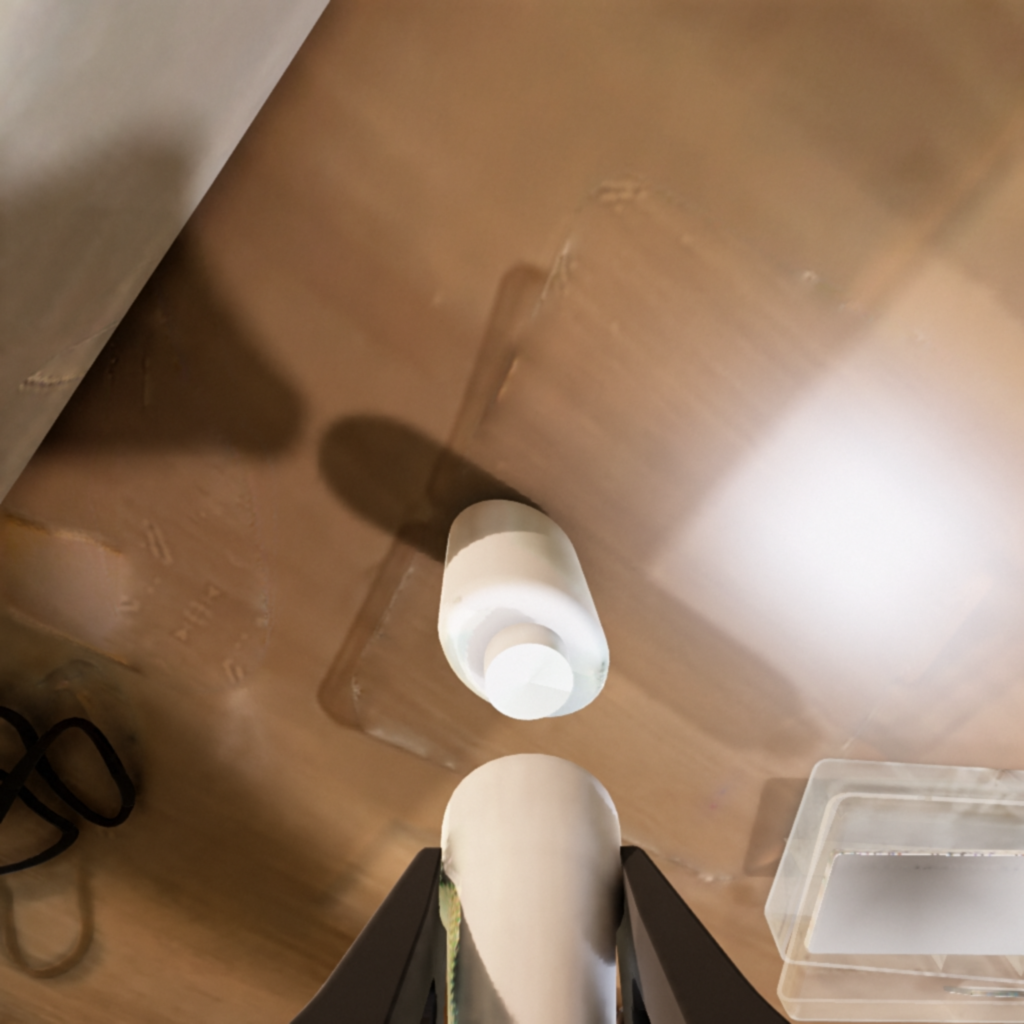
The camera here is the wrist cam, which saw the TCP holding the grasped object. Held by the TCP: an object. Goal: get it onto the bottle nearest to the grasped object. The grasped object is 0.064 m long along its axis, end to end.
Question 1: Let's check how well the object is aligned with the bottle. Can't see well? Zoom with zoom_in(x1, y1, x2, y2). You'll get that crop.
zoom_in(230, 464, 790, 1024)
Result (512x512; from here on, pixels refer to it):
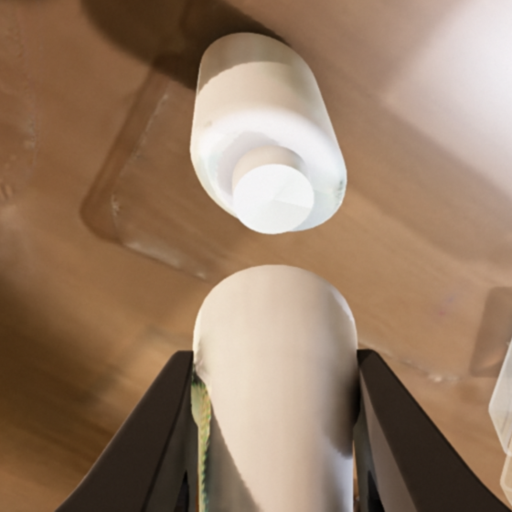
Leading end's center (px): (275, 328)
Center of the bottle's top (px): (273, 199)
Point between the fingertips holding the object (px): (275, 383)
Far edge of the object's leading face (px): (281, 389)
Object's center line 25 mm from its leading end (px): (274, 478)
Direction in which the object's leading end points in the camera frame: [0.03, -0.33, 0.94]
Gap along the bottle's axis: 32 mm
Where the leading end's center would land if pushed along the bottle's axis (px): (265, 212)
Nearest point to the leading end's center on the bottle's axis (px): (286, 312)
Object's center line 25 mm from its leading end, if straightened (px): (288, 476)
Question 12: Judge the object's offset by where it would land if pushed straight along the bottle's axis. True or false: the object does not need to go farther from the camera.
True
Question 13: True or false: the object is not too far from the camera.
False
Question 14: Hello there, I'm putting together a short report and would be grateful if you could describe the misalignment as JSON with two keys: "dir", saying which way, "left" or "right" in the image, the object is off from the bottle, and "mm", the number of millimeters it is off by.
{"dir": "left", "mm": 2}
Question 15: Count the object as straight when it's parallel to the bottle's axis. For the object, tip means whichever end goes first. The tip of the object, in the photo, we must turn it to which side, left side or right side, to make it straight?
left
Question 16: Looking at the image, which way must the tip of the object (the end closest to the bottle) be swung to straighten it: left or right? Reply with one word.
left
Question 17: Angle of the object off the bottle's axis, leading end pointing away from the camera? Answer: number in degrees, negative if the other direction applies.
0
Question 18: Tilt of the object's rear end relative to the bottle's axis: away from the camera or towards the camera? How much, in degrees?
0°
